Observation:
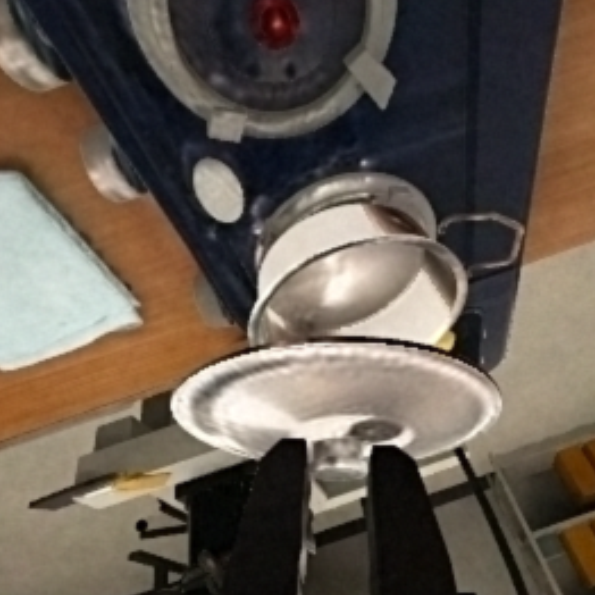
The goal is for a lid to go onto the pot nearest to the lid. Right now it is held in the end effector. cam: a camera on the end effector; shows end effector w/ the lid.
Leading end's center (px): [339, 416]
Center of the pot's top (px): [361, 324]
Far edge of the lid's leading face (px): [361, 461]
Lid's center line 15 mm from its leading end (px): [339, 468]
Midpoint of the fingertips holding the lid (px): [337, 452]
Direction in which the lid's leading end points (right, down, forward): [-0.01, -0.79, 0.61]
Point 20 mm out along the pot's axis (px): [375, 365]
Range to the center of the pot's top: 18.0 cm
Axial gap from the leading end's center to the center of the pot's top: 45.7 mm
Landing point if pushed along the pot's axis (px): [309, 304]
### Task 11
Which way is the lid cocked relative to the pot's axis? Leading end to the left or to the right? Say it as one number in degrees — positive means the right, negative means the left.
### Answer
14
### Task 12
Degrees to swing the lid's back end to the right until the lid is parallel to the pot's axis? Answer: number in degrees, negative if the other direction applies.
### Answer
14
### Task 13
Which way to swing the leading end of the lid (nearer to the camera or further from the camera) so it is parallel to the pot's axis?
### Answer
Further
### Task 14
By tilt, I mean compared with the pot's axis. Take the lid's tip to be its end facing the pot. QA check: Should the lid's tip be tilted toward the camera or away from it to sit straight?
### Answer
The tip should be tilted 3° away from the camera.
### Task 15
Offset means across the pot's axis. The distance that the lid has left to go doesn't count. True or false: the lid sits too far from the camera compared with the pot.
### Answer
False
